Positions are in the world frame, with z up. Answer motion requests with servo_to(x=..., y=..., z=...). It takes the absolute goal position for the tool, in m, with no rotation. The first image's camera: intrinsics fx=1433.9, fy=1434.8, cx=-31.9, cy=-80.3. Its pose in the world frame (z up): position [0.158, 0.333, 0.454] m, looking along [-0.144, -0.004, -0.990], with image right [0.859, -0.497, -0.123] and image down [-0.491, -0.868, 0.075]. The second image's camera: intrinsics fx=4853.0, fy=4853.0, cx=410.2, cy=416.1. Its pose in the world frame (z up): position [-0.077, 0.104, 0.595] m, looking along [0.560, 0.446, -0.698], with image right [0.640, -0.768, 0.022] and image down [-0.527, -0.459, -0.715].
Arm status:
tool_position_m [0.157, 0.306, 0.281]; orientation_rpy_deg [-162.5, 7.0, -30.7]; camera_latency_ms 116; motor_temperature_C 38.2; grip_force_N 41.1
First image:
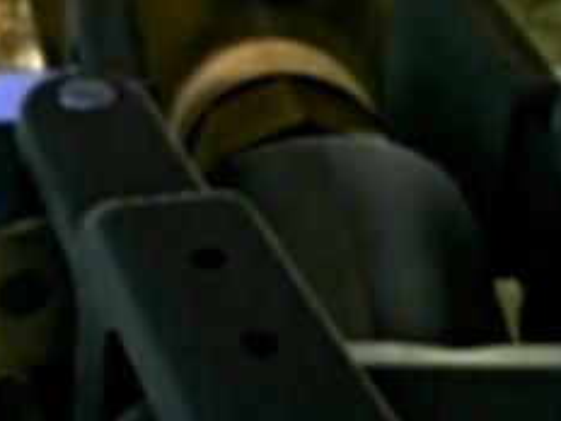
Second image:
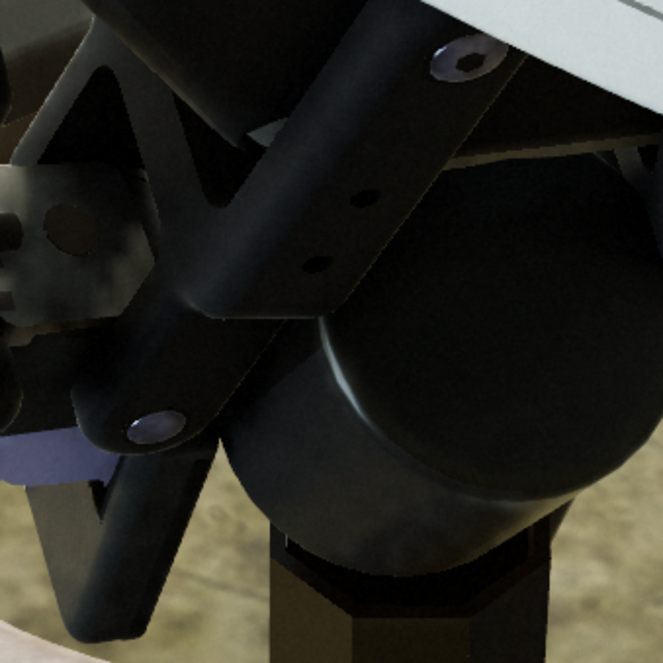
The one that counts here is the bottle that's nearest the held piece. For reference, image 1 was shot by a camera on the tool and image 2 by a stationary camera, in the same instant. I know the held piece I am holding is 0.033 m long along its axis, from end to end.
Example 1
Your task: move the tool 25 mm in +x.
servo_to(x=0.182, y=0.306, z=0.281)
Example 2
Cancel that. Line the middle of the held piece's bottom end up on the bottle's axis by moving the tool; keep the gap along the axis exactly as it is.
servo_to(x=0.156, y=0.302, z=0.281)
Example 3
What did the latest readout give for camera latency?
116 ms
